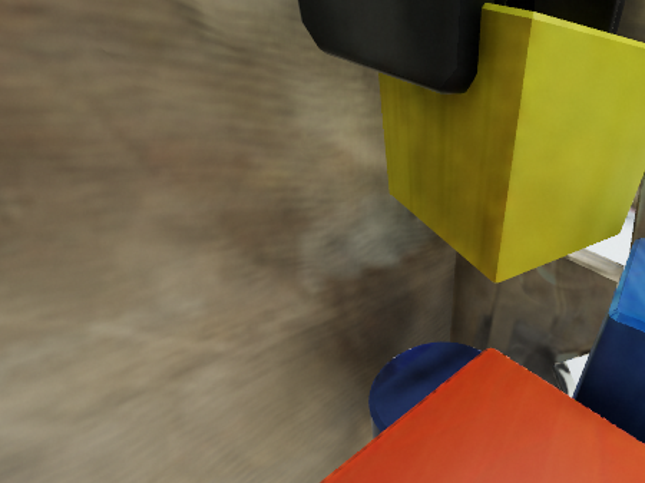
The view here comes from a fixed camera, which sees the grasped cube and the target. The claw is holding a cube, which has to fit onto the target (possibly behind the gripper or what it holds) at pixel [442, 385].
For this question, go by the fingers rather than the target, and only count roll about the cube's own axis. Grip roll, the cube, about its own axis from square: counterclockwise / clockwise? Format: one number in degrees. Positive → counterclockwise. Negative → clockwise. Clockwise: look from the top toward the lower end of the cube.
-17
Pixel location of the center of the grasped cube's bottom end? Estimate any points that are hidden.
[508, 215]
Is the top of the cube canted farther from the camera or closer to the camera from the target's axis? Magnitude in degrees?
4° closer
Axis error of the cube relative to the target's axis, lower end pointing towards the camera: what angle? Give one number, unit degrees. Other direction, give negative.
-4
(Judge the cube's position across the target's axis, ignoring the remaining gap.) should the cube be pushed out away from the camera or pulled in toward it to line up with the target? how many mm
pulled in toward the camera, 6.5 mm
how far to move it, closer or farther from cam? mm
closer, 6.5 mm
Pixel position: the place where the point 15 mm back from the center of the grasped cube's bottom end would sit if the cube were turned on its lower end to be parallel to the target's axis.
[523, 123]
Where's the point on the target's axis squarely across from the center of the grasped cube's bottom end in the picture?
[452, 223]
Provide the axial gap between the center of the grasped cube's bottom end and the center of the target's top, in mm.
38.2
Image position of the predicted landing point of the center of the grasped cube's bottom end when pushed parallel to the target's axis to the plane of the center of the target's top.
[484, 365]
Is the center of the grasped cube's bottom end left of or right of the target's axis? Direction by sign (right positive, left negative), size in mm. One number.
8.8
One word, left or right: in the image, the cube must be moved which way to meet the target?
left
